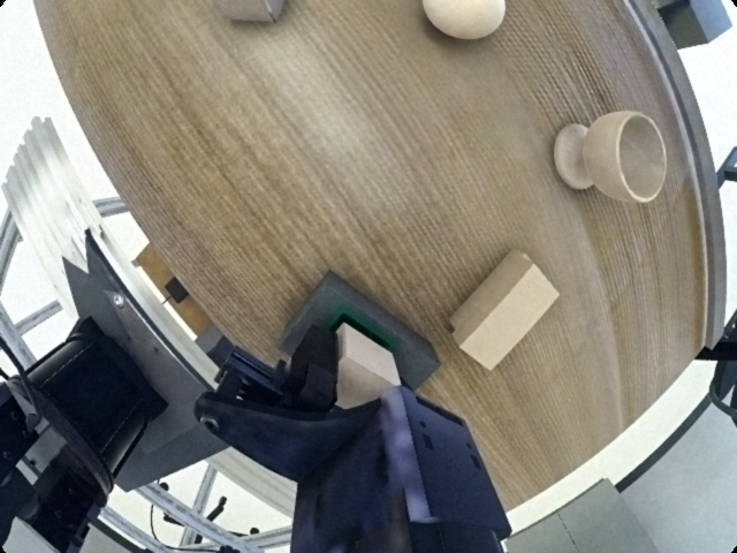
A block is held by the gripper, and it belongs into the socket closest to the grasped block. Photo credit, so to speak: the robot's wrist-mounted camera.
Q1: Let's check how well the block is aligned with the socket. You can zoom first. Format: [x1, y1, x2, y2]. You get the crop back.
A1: [270, 260, 430, 420]
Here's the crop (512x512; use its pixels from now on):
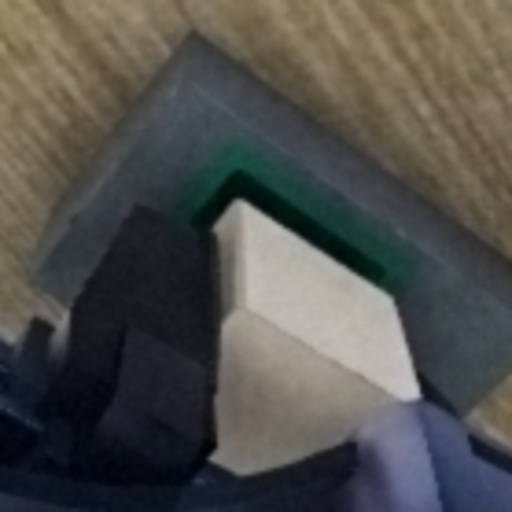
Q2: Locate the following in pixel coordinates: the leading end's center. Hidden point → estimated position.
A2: x=260, y=317
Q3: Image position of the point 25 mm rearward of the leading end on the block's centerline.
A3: x=266, y=417
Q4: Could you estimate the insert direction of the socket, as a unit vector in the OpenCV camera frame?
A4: [-0.07, -0.30, 0.95]
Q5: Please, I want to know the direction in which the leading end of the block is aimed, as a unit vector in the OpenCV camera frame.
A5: [-0.08, -0.29, 0.95]
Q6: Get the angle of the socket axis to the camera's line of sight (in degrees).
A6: 31°
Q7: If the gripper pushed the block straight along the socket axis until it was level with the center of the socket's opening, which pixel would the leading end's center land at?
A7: x=259, y=277
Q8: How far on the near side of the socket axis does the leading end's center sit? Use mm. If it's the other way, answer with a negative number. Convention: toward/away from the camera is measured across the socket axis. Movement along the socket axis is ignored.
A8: +1.6
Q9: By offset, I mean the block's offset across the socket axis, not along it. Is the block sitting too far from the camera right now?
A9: No
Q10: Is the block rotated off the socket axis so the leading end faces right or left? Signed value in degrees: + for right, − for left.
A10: -1
